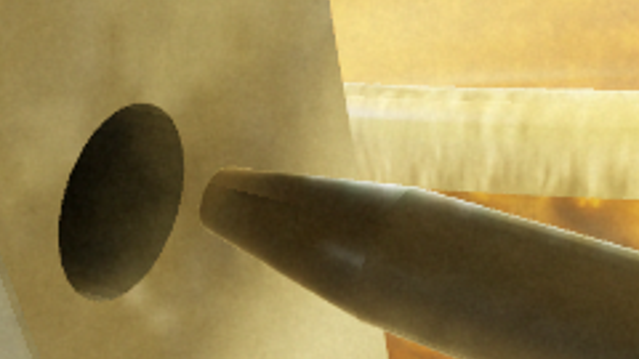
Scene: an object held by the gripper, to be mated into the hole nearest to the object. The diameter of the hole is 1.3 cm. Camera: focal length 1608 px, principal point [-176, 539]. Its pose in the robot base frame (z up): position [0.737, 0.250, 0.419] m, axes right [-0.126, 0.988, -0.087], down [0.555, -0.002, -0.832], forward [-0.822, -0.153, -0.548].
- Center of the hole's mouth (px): [123, 204]
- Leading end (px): [213, 196]
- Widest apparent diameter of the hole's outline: 205 px
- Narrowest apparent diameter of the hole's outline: 114 px
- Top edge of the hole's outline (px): [153, 103]
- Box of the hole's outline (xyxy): [58, 102, 184, 300]
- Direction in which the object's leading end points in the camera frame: [-0.74, -0.41, 0.53]
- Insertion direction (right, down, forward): [-0.68, -0.35, 0.64]
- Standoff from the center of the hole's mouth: 0.51 cm
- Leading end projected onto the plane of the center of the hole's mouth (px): [148, 179]
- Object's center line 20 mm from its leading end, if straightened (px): [512, 273]
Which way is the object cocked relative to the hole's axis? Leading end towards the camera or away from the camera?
Towards
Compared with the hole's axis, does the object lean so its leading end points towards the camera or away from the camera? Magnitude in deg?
Towards, 7 deg
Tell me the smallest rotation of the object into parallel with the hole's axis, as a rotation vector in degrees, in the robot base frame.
[5, -4, -5]
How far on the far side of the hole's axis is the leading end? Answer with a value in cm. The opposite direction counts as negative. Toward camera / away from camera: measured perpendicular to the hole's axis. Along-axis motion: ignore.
+0.20
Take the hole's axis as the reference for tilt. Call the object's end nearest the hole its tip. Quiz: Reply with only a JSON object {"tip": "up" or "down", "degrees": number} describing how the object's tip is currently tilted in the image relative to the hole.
{"tip": "up", "degrees": 4}
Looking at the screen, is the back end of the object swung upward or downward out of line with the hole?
downward
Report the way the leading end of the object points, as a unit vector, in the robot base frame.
[-0.57, -0.81, 0.11]
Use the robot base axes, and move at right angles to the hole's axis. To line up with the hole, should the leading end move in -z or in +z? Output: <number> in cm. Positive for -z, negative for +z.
+0.08
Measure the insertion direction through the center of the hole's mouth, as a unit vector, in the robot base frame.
[-0.64, -0.77, 0.00]
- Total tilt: 8 deg
